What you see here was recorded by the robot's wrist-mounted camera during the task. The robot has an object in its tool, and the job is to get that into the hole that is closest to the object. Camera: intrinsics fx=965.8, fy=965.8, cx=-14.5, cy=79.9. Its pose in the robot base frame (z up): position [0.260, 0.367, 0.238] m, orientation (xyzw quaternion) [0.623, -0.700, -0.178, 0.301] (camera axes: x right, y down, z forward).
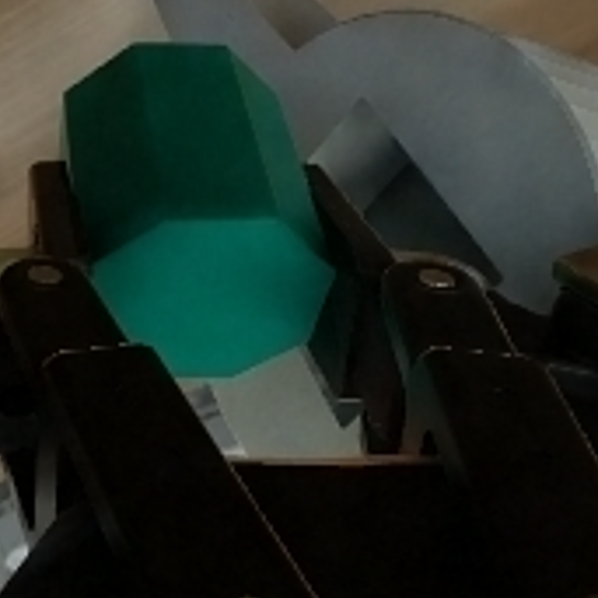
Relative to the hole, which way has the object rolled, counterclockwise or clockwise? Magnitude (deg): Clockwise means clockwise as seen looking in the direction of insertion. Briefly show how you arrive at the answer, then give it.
Across its leading end, its midline runs from (202, 284) to (292, 235)
Matched to the hole, that would run from (204, 289) to (291, 231)
So it's rolled about 7° clockwise
Final answer: 7° clockwise
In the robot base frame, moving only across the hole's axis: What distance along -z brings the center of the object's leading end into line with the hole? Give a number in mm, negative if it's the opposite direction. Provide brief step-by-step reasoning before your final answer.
Move down in the image ≈ -3.8 mm, along [-0.66, 0.34, 0.67]
Move farther from the camera ≈ -4.4 mm, along [-0.59, 0.31, -0.74]
z: -3.8 × 0.67 + -4.4 × -0.74 = 0.7 mm
Final answer: -0.7
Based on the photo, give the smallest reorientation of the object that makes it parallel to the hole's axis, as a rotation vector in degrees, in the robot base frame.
[8, -4, 21]
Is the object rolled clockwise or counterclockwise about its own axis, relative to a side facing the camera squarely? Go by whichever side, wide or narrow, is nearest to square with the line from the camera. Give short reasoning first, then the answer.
Across its leading end, its midline runs from (202, 284) to (292, 235)
Square to the camera, that would run from (212, 301) to (281, 219)
So it's rolled about 28° clockwise
Final answer: Clockwise
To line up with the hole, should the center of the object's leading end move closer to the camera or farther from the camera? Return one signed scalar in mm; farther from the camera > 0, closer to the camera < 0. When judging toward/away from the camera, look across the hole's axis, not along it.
-4.4
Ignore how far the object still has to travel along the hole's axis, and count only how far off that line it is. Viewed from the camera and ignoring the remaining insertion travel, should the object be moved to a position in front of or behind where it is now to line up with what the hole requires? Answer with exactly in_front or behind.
in_front
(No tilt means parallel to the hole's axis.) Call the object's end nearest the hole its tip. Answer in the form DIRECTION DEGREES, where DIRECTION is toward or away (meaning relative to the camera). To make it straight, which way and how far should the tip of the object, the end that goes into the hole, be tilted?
toward 8
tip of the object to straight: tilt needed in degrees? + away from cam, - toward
-8°
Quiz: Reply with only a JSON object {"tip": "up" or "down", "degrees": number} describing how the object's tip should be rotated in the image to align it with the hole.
{"tip": "up", "degrees": 22}
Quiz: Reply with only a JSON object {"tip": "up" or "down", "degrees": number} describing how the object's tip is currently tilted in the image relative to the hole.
{"tip": "down", "degrees": 22}
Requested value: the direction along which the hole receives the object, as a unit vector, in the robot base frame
[-0.46, -0.89, 0.00]
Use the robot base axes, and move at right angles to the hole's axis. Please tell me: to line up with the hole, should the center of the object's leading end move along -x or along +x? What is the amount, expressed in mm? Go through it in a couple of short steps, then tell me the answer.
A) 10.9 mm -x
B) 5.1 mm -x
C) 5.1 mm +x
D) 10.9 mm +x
Move down in the image ≈ -3.8 mm, along [-0.66, 0.34, 0.67]
Move farther from the camera ≈ -4.4 mm, along [-0.59, 0.31, -0.74]
x: -3.8 × -0.66 + -4.4 × -0.59 = 5.1 mm
Final answer: C
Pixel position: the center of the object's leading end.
(246, 260)
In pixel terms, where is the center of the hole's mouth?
(352, 257)
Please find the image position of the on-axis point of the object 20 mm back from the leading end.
(176, 202)
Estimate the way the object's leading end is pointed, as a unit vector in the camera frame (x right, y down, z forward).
[0.70, 0.56, 0.45]
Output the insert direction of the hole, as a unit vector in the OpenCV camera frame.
[0.89, 0.21, 0.41]
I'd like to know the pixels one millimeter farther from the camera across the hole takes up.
4.4
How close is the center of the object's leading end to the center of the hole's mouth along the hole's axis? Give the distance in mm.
19.7 mm
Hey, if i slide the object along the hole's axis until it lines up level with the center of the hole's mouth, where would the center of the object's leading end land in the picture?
(331, 275)
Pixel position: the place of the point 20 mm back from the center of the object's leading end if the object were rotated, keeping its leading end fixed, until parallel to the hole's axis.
(151, 244)
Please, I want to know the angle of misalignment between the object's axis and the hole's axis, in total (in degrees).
23
